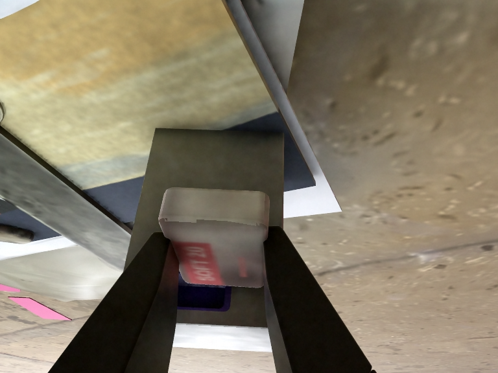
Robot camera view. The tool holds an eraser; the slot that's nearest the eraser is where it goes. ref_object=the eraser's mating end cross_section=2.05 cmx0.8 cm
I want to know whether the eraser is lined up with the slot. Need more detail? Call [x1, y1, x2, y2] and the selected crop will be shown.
[80, 73, 380, 373]
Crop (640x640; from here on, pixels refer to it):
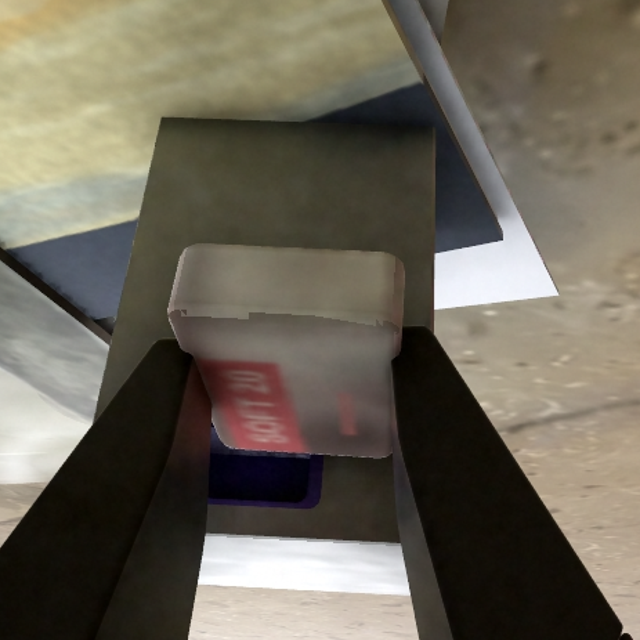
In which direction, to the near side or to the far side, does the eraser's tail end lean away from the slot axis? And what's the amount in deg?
Far side, 3°
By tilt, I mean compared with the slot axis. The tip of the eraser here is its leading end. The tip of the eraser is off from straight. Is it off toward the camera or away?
toward
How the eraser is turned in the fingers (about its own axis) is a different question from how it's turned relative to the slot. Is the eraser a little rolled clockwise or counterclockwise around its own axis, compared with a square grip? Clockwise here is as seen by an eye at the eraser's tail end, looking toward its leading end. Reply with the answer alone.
Clockwise
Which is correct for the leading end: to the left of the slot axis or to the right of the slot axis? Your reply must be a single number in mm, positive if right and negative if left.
11
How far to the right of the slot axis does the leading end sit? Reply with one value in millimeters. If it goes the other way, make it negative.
11
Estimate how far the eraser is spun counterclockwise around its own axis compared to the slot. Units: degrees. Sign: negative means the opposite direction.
-1
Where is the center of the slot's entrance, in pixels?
(222, 462)
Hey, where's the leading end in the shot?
(311, 424)
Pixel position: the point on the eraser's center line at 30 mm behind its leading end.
(287, 290)
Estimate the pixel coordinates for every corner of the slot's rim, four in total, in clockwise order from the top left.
(143, 423), (312, 432), (306, 503), (129, 494)
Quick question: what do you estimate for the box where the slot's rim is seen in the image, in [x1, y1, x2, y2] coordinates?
[129, 423, 312, 503]
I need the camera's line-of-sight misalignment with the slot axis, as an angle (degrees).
20°
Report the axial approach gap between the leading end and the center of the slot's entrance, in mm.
7 mm
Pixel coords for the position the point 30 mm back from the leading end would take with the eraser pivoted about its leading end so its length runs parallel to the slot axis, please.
(292, 303)
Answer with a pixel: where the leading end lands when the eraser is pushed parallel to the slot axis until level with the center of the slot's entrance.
(314, 444)
